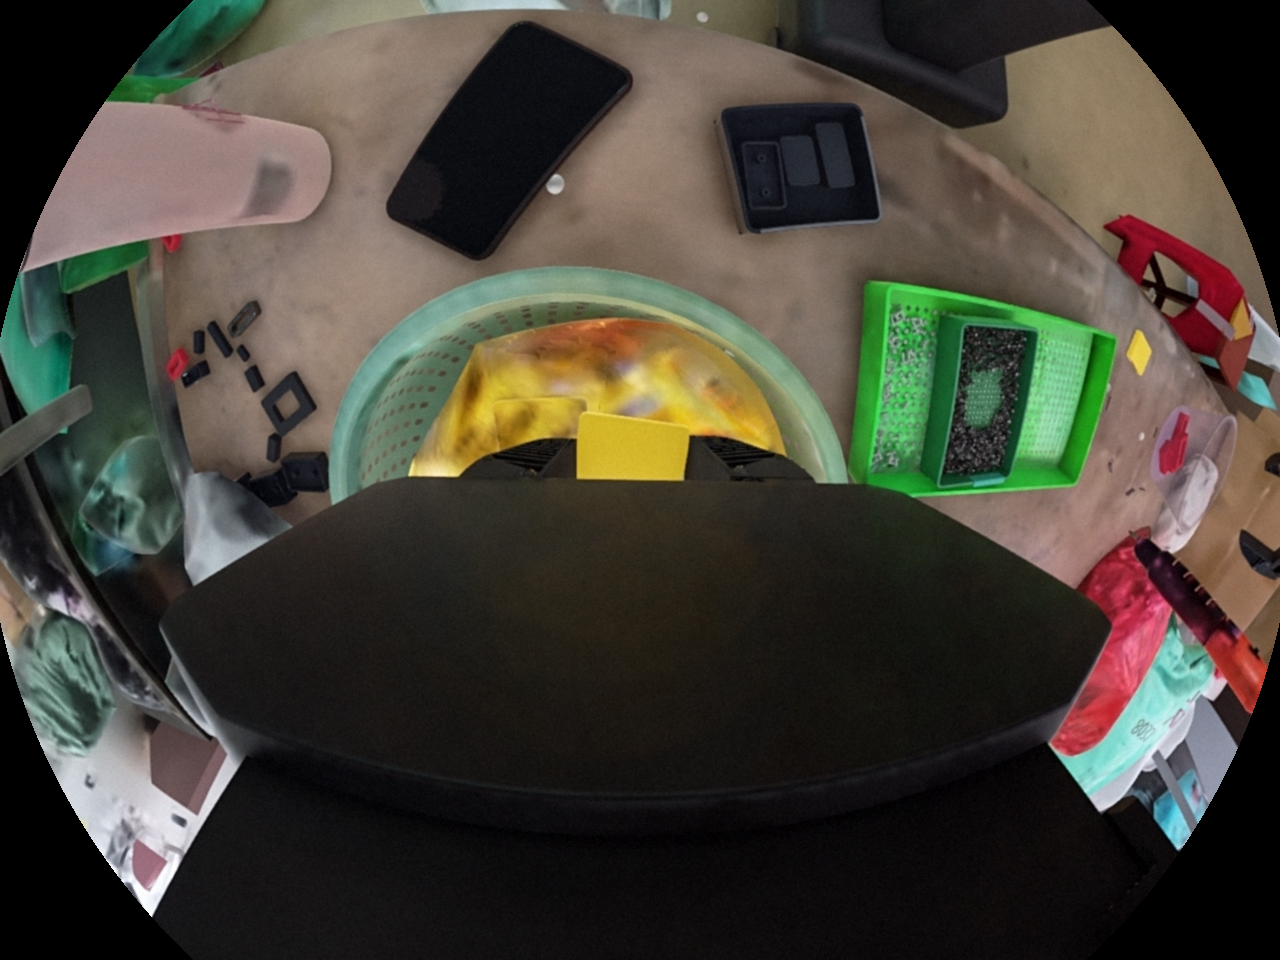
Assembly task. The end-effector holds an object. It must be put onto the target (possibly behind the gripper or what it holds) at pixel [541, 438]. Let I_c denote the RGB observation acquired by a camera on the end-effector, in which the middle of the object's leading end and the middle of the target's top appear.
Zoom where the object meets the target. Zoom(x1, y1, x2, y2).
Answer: zoom(500, 200, 920, 620)
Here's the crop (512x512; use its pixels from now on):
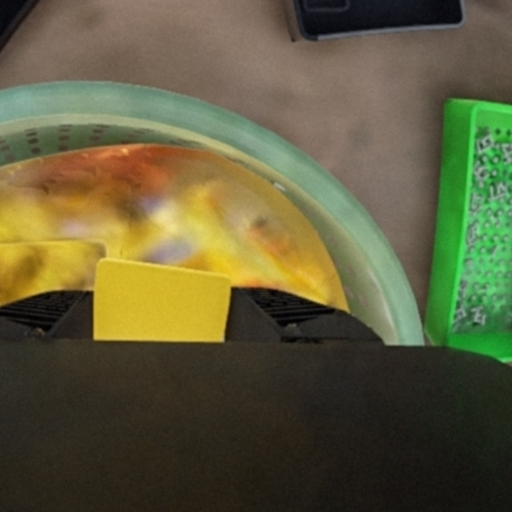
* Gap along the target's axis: 19 mm
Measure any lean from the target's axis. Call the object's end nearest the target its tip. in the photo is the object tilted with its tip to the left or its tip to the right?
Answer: right
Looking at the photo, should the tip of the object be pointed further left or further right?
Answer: It should be pointed further left.
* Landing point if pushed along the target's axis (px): (159, 291)
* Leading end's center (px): (158, 316)
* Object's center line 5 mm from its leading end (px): (158, 320)
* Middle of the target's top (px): (50, 290)
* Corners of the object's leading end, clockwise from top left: (100, 256), (231, 275), (214, 374), (88, 357)
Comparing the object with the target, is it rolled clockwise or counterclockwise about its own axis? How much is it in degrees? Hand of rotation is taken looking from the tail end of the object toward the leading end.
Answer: Clockwise, 9.4°
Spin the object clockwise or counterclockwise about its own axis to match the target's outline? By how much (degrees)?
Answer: Counterclockwise, 9.4°
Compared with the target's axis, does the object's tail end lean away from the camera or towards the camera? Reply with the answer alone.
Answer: Towards
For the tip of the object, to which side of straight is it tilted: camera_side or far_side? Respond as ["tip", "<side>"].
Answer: ["tip", "far_side"]
